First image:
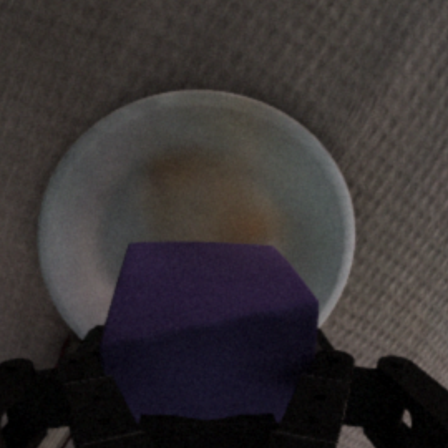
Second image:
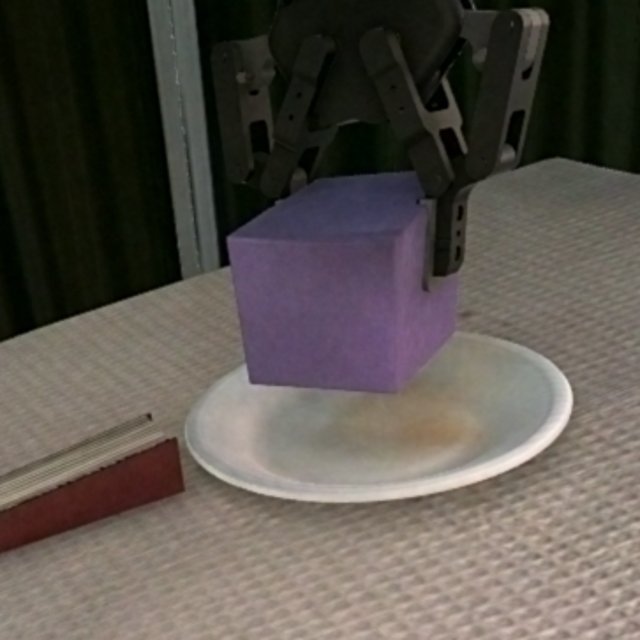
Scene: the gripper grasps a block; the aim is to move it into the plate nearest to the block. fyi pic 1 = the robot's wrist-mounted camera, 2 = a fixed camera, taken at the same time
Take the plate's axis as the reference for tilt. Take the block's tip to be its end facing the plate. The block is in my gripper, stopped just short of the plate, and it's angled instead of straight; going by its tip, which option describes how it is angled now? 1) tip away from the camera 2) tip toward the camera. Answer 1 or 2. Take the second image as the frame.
1
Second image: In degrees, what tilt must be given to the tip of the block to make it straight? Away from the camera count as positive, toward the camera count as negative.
-2°
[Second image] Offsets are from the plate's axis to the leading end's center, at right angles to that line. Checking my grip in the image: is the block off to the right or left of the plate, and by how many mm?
Left, 3 mm
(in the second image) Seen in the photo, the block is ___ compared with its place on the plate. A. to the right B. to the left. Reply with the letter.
B
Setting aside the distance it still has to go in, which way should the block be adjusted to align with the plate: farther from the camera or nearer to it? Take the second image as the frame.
Farther
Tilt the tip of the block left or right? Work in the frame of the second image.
Left
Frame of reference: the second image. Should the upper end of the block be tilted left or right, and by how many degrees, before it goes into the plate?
Right, 2 degrees
